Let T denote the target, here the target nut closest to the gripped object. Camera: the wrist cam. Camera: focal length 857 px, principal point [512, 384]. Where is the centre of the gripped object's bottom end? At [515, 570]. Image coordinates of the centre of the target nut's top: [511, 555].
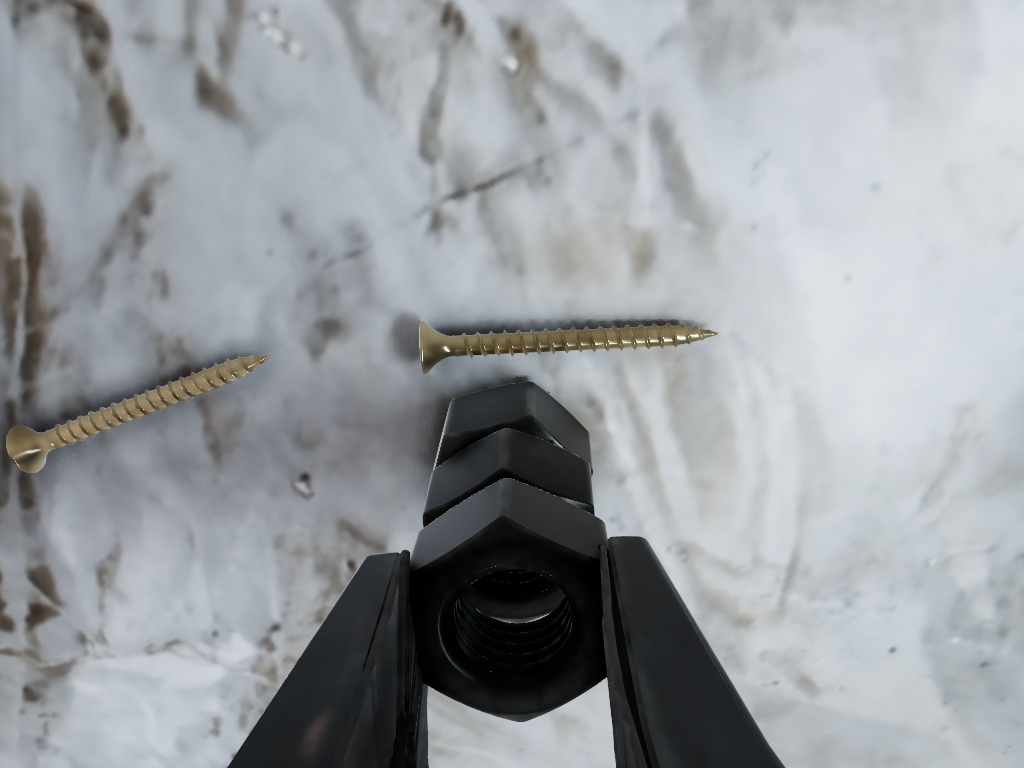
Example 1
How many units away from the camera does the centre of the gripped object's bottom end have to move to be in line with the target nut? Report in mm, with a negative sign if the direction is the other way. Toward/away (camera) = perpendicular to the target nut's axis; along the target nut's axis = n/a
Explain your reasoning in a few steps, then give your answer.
Leading end at [515, 570], target nut at [511, 555]
Gap along the axis ≈ 6.3 mm
Pushed straight on, it lands at [516, 537]
Its miss has a component of 18.3 px towards the camera
Scale that way ≈ 6.67 px/mm
Offset = 18.3 / 6.67 = 2.7 mm
Answer: 2.7
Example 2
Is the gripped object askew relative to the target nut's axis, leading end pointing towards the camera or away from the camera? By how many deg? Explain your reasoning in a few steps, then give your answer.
Leading end at [515, 570]
10 mm back along its center line: [512, 618]
If it were straight, that would be at [512, 632]
The difference has a component of 12.7 px towards the camera
At about 7.44 px/mm, that's 12.7 / 7.44 = 1.7 mm
Its tail end leans asin(1.7 / 10) = 10° that way, so its leading end points away from the camera
Answer: Away, 10°
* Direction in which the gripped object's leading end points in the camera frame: [0.03, -0.29, 0.96]
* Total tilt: 10°
